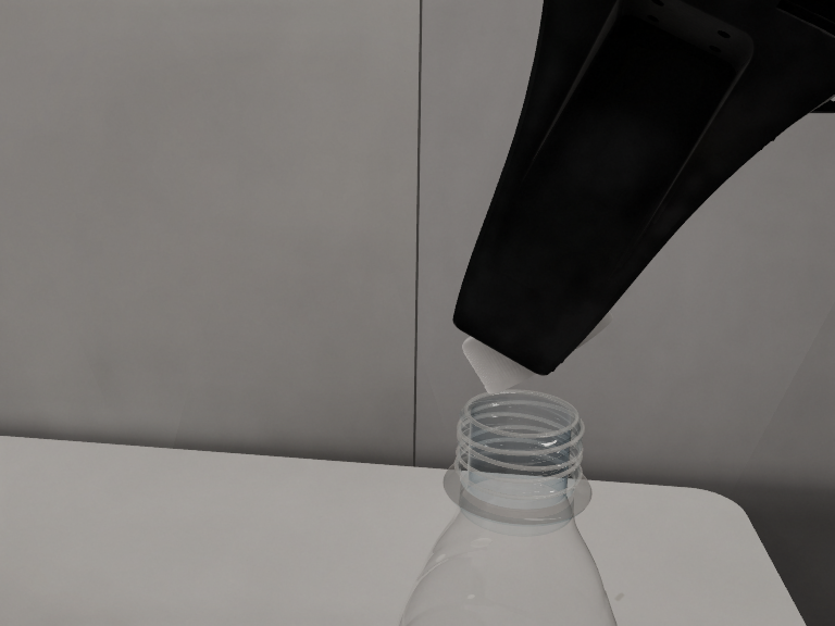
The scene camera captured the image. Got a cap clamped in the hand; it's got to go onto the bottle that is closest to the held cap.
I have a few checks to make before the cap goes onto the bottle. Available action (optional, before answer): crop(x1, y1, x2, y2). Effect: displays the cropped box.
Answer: crop(420, 200, 720, 500)
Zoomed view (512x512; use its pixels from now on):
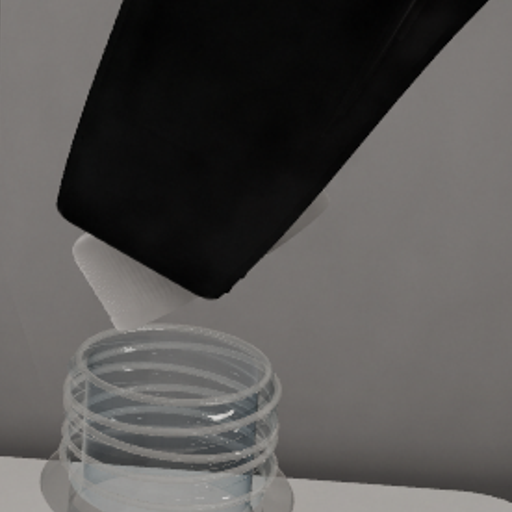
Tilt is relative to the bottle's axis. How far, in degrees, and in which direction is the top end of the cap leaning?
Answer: 36° to the left
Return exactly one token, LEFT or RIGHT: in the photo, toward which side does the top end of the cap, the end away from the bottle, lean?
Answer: LEFT
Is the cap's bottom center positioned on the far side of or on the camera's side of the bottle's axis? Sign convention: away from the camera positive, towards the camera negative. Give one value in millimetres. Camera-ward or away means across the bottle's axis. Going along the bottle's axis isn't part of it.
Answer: 5.8
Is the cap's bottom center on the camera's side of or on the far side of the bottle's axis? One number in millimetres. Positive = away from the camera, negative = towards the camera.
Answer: 5.8
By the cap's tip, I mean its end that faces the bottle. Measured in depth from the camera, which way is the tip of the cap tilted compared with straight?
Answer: Toward the camera
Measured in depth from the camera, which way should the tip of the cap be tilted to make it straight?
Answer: Away from the camera
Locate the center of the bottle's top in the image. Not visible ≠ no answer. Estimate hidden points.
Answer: (172, 359)
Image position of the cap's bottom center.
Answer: (221, 264)
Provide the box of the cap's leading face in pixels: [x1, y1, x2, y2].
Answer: [117, 198, 330, 331]
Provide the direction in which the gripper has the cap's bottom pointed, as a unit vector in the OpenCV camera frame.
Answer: [0.53, 0.85, -0.02]
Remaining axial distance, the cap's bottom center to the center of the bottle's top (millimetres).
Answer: 11.1 mm
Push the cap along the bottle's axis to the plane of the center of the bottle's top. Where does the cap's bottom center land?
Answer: (216, 345)
